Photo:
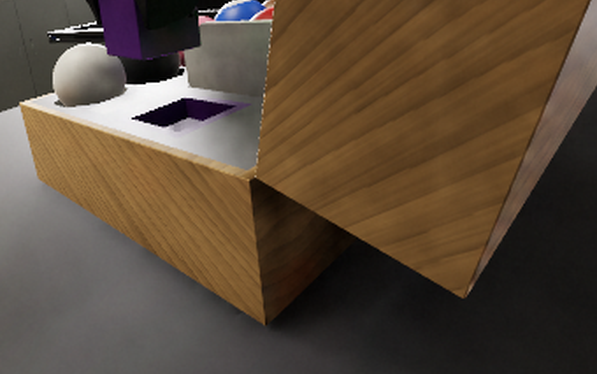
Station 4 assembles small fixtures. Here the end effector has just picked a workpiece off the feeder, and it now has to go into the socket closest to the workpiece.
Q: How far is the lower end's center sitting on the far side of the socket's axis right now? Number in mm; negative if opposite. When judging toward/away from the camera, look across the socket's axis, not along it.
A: 1
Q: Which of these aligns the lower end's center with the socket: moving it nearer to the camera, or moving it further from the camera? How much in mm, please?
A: Nearer, 1 mm
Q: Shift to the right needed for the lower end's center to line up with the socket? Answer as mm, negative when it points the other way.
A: 6
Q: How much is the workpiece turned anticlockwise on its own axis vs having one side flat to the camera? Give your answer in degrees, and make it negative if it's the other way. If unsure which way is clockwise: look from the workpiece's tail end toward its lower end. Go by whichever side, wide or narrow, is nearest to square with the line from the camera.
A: 32
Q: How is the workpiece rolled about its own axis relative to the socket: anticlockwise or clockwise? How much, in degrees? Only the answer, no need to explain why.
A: Clockwise, 3 deg
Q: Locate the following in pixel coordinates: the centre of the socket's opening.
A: (182, 112)
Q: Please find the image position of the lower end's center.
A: (153, 51)
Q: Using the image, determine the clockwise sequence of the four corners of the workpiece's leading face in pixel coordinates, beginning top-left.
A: (106, 55), (162, 43), (202, 46), (142, 61)
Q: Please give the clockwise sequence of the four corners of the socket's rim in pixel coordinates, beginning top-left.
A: (128, 118), (185, 97), (237, 106), (177, 132)
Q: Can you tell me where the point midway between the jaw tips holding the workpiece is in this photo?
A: (158, 12)
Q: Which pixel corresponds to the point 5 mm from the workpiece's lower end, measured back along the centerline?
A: (151, 35)
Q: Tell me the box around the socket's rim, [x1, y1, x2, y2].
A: [128, 97, 237, 132]
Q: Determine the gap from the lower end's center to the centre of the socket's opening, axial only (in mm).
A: 21 mm
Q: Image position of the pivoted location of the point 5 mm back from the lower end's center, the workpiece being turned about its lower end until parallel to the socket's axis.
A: (150, 35)
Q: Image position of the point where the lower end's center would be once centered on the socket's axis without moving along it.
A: (172, 48)
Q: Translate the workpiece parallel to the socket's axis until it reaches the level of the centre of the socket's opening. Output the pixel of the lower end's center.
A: (163, 114)
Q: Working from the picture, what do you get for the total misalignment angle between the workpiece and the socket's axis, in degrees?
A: 2 deg
